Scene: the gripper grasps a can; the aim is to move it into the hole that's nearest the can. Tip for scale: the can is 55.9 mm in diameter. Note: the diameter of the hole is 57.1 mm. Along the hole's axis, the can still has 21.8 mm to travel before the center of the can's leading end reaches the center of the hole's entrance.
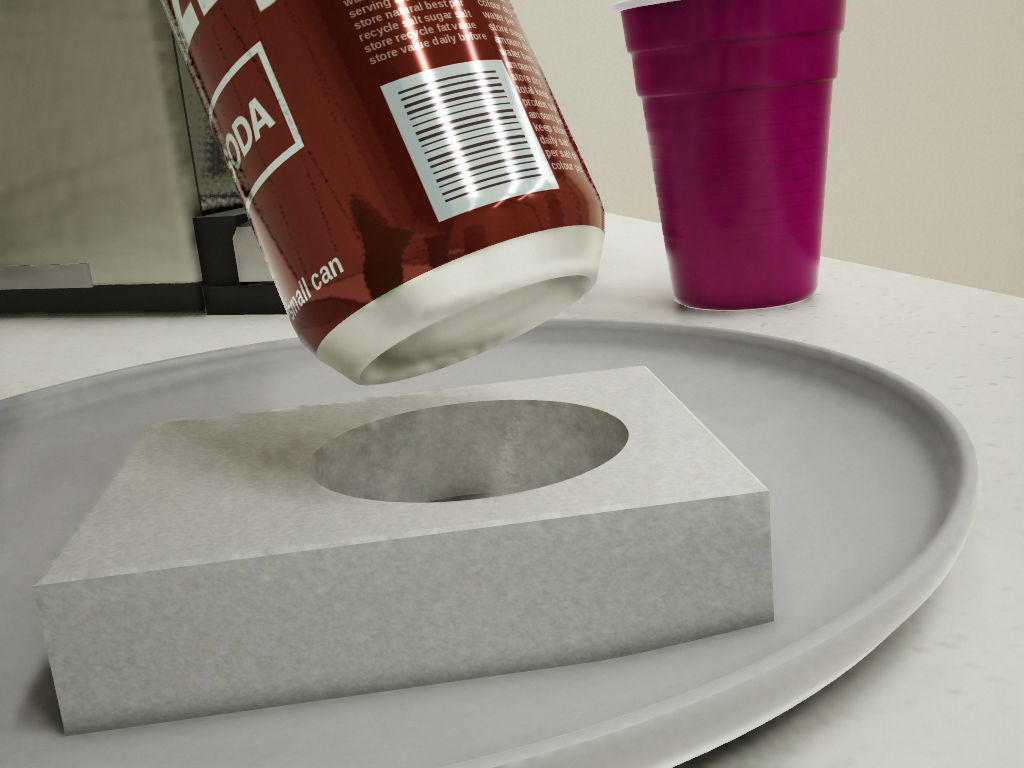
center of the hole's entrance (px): [468, 444]
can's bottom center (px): [476, 332]
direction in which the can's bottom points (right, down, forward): [0.39, 0.91, -0.13]
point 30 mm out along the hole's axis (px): [450, 279]
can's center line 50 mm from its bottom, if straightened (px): [444, 21]
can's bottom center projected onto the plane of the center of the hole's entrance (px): [489, 454]
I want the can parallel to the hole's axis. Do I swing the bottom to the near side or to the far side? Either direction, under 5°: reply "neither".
far side
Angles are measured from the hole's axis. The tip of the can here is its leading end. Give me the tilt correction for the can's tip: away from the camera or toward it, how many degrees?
Away from the camera, 23°
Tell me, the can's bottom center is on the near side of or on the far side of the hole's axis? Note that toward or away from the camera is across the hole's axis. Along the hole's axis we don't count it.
near side
